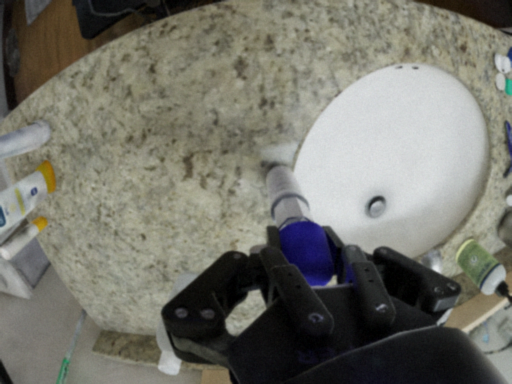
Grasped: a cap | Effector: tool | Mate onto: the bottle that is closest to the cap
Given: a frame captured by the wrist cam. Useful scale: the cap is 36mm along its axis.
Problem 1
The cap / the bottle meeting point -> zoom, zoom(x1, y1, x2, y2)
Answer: zoom(220, 200, 350, 330)
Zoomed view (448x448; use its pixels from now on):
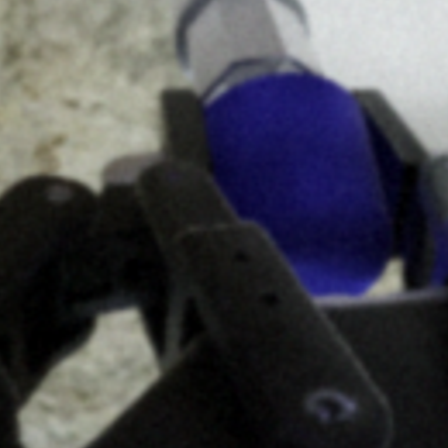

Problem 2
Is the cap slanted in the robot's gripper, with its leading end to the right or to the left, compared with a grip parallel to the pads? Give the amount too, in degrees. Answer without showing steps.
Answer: 1 degree right

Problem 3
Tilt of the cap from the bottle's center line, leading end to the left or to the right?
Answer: right

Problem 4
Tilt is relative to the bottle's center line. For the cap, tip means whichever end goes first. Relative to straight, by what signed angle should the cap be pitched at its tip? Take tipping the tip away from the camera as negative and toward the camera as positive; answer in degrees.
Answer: -11°

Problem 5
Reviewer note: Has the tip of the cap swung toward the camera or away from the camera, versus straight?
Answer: The tip has swung 11° toward the camera.

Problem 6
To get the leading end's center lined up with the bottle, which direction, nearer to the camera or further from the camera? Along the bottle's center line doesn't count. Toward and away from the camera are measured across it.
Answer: further

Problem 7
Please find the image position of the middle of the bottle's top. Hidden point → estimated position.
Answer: (264, 113)

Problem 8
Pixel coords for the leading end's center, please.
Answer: (277, 136)

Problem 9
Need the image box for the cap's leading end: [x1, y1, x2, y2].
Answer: [190, 72, 363, 191]

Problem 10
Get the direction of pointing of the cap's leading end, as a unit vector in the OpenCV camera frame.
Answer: [0.01, -0.58, 0.81]

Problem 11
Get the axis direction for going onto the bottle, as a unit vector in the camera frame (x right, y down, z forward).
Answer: [-0.02, -0.39, 0.92]

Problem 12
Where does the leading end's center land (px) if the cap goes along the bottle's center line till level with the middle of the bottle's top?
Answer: (267, 104)
